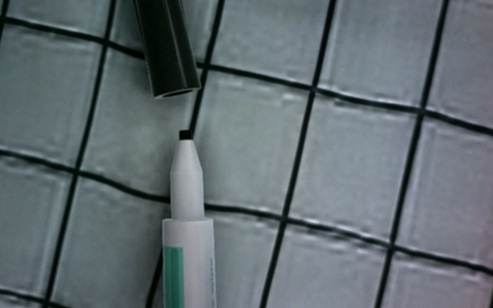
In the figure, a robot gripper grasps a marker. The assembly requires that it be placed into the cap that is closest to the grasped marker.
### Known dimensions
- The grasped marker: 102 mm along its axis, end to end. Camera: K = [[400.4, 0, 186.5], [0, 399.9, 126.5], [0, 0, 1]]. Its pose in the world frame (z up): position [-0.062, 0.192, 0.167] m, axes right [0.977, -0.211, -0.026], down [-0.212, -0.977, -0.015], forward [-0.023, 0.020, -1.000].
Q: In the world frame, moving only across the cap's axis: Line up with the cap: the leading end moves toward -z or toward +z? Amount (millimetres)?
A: Unclear from this view: somewhere between 11.0 mm -z and 2.0 mm +z. A closer look or another angle would help.
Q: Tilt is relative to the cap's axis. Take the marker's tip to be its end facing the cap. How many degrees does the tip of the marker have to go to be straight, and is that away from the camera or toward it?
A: 8°, toward the camera
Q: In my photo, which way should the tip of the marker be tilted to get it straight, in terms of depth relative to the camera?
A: Toward the camera
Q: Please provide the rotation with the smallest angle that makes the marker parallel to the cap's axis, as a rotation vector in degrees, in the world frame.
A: [9, 0, 10]
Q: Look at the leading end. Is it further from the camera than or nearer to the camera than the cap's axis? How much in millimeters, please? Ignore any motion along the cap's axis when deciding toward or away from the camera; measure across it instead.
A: Hard to tell from this view: somewhere between 9.0 mm nearer and 4.0 mm further. I'd look again from closer, or from another side.
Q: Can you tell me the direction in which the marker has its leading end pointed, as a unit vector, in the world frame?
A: [0.18, 0.97, -0.15]
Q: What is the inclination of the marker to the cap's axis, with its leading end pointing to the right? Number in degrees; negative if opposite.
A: +10
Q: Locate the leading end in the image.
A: [185, 130]
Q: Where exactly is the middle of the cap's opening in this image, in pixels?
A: [177, 93]
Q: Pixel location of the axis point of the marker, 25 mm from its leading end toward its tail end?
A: [187, 211]
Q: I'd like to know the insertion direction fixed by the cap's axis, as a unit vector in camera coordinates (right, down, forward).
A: [-0.21, -0.98, 0.02]
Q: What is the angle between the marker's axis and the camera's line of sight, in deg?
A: 81 degrees
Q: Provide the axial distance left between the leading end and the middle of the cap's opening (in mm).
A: 12.2 mm
